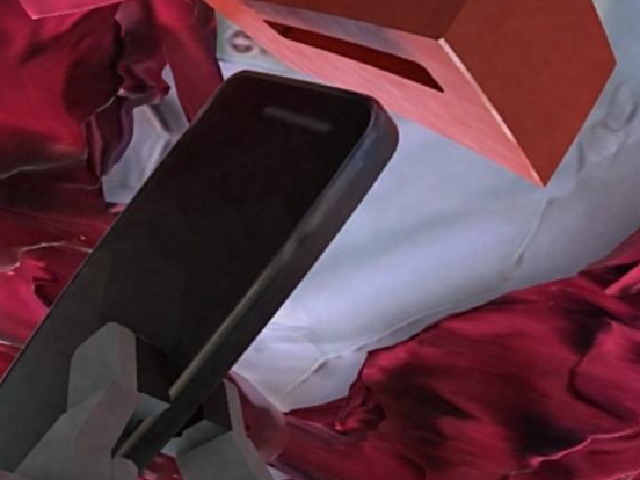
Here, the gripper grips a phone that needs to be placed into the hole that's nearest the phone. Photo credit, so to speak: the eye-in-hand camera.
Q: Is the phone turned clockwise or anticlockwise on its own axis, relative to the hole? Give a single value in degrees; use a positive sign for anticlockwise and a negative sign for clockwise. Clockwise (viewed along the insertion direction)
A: 1

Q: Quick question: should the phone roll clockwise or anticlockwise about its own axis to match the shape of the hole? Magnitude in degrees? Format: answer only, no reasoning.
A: Clockwise, 1 degree

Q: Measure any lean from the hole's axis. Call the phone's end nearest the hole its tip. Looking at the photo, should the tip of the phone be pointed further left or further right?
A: It should be pointed further left.

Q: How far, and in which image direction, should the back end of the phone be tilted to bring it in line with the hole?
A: 2° to the right

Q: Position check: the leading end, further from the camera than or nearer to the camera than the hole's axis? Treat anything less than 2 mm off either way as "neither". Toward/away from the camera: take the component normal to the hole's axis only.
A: neither

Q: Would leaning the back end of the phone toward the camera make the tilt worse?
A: Yes
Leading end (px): (308, 87)
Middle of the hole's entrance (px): (336, 46)
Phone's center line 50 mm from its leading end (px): (198, 230)
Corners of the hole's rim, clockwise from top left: (259, 18), (421, 63), (448, 95), (283, 38)
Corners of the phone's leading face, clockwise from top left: (240, 66), (380, 92), (401, 120), (260, 84)
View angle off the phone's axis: 73 degrees
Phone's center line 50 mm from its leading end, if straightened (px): (205, 231)
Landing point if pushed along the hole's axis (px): (336, 46)
